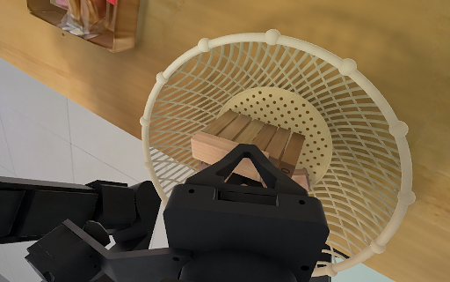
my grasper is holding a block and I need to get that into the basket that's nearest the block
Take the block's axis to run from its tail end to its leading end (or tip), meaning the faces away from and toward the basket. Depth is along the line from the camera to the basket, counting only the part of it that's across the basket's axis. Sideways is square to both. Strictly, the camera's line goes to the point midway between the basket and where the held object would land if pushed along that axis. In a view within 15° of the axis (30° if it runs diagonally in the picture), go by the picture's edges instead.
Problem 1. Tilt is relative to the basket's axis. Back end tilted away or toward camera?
away
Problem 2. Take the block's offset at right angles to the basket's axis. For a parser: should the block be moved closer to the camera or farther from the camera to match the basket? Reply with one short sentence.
It should be moved farther from the camera.
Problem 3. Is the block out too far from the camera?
No
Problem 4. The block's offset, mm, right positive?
-26.0 mm
